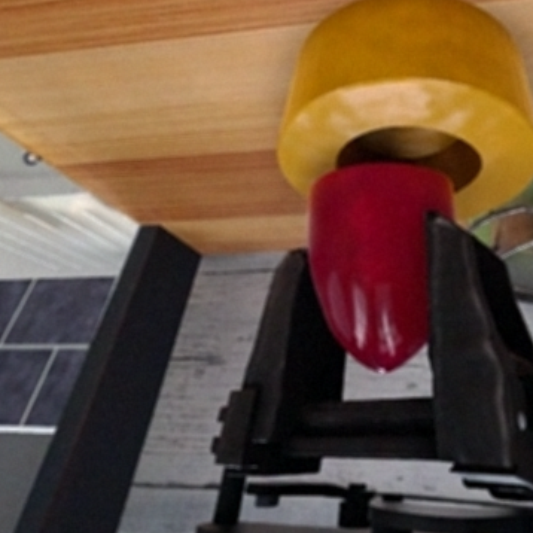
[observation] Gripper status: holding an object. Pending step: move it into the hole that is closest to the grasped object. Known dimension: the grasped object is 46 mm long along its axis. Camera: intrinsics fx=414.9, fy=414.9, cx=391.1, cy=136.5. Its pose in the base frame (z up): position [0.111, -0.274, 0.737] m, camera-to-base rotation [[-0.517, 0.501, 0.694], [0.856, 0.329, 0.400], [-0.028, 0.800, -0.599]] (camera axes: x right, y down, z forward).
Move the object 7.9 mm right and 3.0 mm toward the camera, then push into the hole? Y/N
No. Tilt the object's back end 5 deg left and 7 deg toward the camera, pivoting on its leading end. Then make that move, and guide it straight in.

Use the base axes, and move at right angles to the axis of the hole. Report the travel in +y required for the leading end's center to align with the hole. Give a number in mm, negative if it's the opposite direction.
5.3

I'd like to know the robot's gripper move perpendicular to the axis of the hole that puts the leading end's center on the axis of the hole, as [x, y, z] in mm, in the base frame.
[-6.6, 5.3, 0.0]

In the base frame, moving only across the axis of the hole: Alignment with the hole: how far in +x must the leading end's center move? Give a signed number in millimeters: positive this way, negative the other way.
-6.6
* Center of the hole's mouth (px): [408, 171]
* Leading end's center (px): [380, 193]
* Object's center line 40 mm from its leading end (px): [387, 345]
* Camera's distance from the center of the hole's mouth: 12.4 cm
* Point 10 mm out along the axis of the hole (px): [407, 201]
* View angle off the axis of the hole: 58 deg
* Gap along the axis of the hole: 6.1 mm
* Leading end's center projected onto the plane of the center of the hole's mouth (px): [381, 175]
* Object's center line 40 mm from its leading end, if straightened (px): [373, 342]
